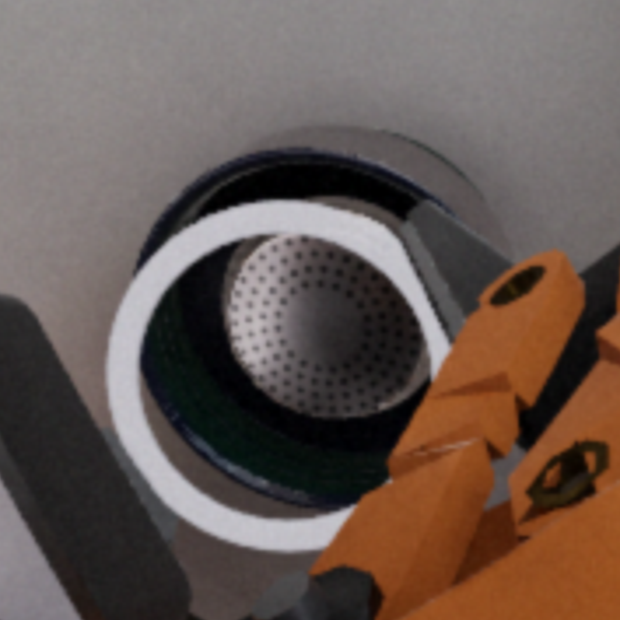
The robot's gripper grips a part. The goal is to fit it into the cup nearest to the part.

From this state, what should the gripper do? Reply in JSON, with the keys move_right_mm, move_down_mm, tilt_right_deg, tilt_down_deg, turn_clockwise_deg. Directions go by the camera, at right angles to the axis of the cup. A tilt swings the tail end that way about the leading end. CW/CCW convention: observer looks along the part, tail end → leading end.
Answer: {"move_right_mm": 2.2, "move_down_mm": -2.7, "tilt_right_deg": -9, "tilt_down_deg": 16, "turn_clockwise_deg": 0}
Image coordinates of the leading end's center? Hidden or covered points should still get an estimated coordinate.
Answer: (283, 379)
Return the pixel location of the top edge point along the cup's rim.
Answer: (314, 157)
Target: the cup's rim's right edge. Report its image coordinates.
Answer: (503, 362)
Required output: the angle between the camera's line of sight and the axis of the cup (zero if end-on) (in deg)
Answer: 28°
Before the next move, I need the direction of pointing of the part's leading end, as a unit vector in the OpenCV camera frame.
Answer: [0.13, 0.10, 0.99]
